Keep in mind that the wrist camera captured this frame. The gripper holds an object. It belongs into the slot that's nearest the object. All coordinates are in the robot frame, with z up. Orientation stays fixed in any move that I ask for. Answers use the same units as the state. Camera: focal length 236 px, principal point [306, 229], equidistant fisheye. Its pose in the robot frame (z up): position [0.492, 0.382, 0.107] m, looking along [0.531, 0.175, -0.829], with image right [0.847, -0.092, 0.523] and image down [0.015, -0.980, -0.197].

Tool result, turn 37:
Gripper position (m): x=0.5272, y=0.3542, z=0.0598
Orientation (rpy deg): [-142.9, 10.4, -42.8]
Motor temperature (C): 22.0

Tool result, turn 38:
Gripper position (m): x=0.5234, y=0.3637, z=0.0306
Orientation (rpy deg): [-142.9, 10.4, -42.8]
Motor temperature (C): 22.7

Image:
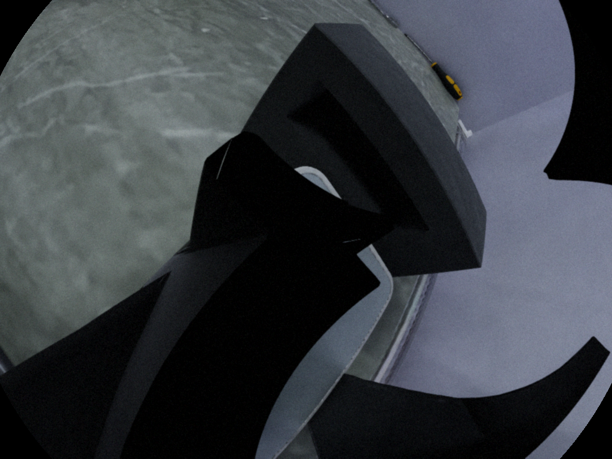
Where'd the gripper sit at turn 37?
x=0.5272, y=0.3542, z=0.0598

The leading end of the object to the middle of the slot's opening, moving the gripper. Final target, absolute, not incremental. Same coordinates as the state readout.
x=0.5241, y=0.3857, z=0.0432

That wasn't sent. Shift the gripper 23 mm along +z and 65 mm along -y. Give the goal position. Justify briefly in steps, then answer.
Now at x=0.5234, y=0.3637, z=0.0306
Move by x=0.0000, y=-0.0650, z=0.0230
x: 0.5234 + 0.0000 = 0.5234
y: 0.3637 - 0.0650 = 0.2987
z: 0.0306 + 0.0230 = 0.0536
=> x=0.5234, y=0.2987, z=0.0536
